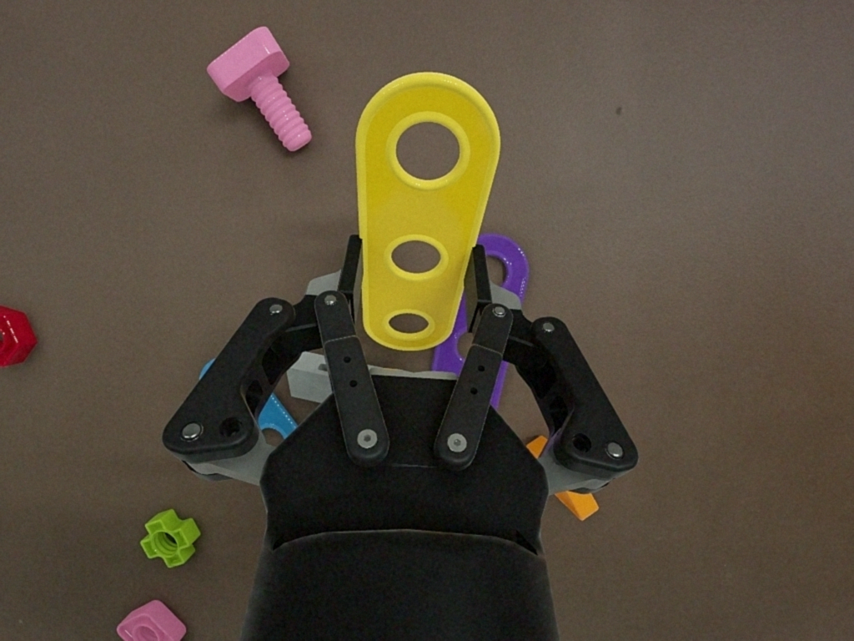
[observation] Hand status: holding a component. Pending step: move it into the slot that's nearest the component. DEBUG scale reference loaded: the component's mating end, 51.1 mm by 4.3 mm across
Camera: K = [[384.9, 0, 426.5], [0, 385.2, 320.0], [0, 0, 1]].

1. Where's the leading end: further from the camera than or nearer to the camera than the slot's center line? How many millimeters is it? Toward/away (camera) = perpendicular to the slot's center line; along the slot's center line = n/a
nearer, 3.1 mm

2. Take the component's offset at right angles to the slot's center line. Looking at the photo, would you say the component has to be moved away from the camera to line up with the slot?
Yes

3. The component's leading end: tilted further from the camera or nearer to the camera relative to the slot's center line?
further

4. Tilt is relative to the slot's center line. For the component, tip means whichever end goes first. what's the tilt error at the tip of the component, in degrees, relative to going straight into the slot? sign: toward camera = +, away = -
-13°

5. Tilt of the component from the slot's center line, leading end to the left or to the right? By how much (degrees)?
right, 1°

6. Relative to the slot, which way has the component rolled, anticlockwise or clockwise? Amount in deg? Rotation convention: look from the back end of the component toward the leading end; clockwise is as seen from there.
anticlockwise, 12°

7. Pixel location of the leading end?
x=405, y=348

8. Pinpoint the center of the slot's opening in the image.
x=356, y=374

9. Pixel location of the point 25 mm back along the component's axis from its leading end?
x=408, y=324

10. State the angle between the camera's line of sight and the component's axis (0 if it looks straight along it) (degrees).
33°

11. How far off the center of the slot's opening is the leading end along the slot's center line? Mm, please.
28.1 mm

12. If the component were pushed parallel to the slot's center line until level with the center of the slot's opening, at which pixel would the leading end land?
x=403, y=378

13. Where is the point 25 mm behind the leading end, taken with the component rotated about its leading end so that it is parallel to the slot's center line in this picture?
x=408, y=317
